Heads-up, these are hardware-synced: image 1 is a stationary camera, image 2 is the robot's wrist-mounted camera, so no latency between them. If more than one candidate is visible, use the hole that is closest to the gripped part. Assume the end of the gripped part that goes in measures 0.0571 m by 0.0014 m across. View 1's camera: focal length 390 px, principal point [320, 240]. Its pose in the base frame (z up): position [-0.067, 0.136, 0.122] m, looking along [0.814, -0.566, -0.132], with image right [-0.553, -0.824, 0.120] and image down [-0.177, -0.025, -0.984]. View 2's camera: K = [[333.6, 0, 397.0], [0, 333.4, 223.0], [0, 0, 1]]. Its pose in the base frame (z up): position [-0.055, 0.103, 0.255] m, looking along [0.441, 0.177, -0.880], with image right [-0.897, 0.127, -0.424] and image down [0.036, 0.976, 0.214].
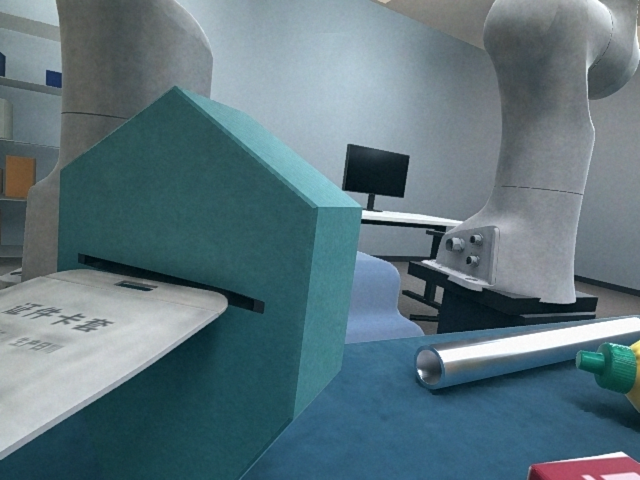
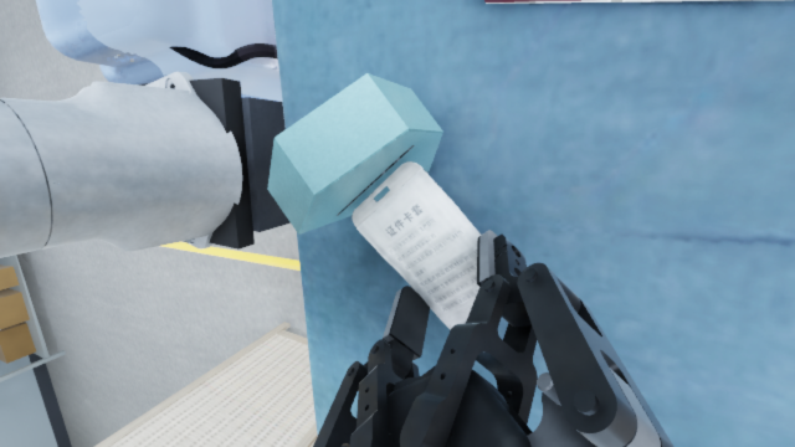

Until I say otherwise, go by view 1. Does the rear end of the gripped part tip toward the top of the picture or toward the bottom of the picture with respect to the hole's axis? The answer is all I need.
down

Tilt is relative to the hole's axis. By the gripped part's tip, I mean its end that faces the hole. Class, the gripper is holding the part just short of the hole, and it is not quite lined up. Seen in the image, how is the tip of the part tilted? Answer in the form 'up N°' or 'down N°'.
up 10.7°

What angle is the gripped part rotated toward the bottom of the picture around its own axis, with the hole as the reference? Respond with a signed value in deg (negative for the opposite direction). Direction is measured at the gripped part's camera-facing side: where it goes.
-3.9

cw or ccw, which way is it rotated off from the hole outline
ccw
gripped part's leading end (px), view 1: [148, 280]
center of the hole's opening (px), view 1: [159, 278]
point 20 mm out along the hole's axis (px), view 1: [87, 294]
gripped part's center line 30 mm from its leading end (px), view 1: [22, 337]
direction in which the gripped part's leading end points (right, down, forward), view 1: [0.39, -0.26, 0.88]
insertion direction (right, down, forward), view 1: [0.41, -0.07, 0.91]
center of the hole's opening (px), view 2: [372, 183]
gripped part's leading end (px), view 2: [376, 188]
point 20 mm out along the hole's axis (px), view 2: [393, 212]
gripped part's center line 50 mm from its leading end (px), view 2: [436, 254]
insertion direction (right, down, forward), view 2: [-0.58, -0.81, 0.08]
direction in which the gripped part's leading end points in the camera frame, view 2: [-0.67, -0.74, -0.06]
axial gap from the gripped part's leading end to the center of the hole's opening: 3.8 mm
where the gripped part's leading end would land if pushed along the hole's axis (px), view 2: [372, 183]
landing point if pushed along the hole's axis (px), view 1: [160, 278]
